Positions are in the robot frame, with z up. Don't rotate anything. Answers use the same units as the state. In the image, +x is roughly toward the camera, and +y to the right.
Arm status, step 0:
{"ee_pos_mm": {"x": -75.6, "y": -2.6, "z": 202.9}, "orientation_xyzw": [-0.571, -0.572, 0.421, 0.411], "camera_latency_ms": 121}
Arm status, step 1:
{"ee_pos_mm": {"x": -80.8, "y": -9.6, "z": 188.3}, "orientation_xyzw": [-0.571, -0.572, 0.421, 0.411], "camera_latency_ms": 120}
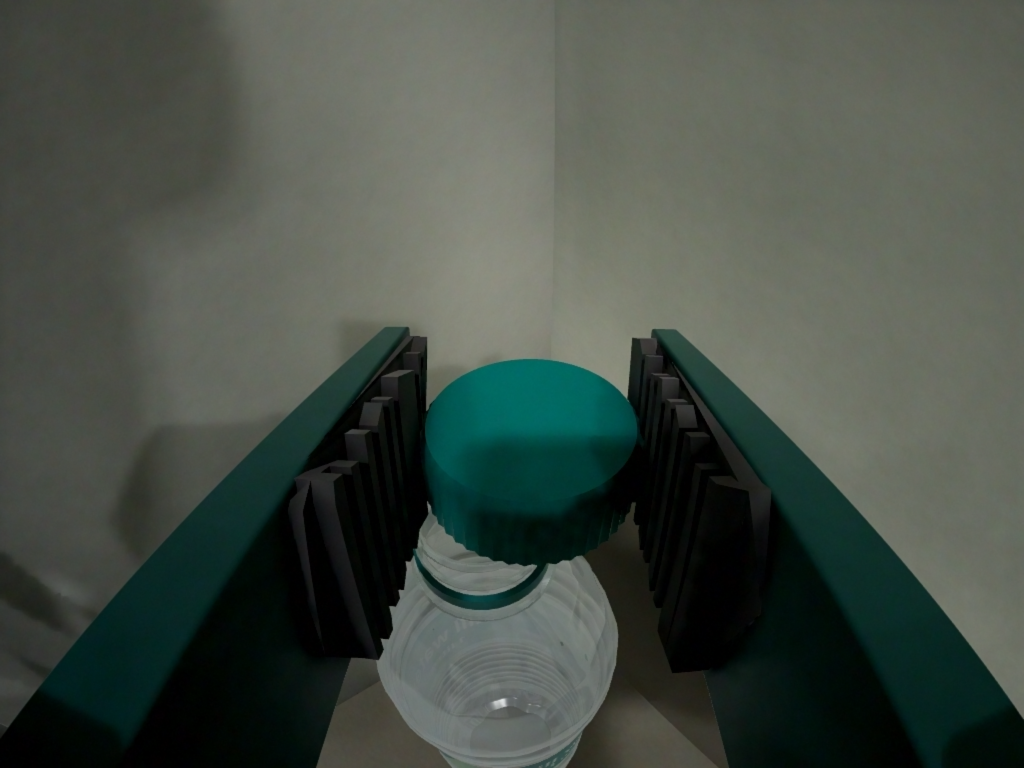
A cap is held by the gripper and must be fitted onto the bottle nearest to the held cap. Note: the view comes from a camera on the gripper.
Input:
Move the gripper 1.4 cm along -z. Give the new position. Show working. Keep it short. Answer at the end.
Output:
Now at {"x": -80.8, "y": -9.6, "z": 188.3}
Move by {"x": 0.0, "y": 0.0, "z": -14.0}
x: -80.8 + 0.0 = -80.8
y: -9.6 + 0.0 = -9.6
z: 188.3 - 14.0 = 174.3
Answer: {"x": -80.8, "y": -9.6, "z": 174.3}
